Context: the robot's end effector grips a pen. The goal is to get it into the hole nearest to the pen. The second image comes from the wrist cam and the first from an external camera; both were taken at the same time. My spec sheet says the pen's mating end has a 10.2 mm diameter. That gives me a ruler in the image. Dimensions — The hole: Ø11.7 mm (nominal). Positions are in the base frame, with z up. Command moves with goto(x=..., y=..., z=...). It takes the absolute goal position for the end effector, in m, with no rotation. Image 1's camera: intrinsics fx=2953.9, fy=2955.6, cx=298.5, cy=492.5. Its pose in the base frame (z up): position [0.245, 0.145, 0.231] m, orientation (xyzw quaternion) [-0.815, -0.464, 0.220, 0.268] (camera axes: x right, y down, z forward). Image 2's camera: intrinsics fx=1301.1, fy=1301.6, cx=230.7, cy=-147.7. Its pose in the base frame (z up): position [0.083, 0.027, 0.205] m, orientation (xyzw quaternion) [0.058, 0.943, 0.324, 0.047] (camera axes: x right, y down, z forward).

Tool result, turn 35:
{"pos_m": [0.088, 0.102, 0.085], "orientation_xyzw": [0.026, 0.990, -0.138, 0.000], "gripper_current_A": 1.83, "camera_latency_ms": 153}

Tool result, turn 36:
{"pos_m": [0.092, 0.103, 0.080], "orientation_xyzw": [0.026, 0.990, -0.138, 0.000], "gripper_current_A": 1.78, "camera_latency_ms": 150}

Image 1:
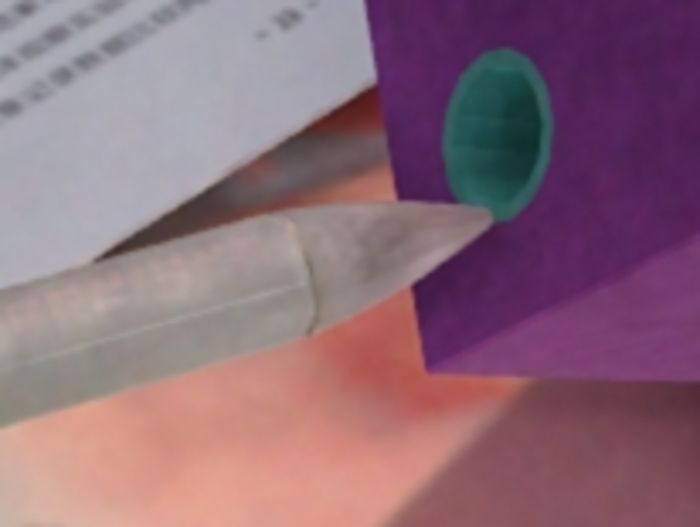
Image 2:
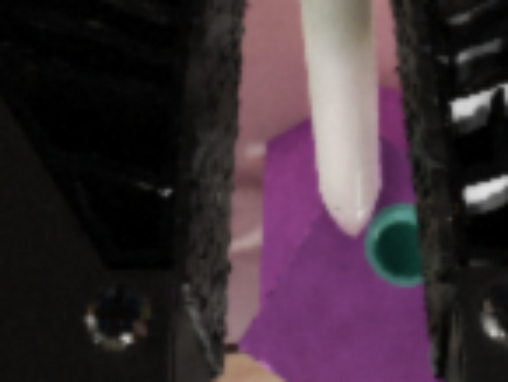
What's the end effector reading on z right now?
0.080
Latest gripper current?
1.78 A
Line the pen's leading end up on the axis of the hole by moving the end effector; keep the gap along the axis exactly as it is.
goto(x=0.083, y=0.104, z=0.082)
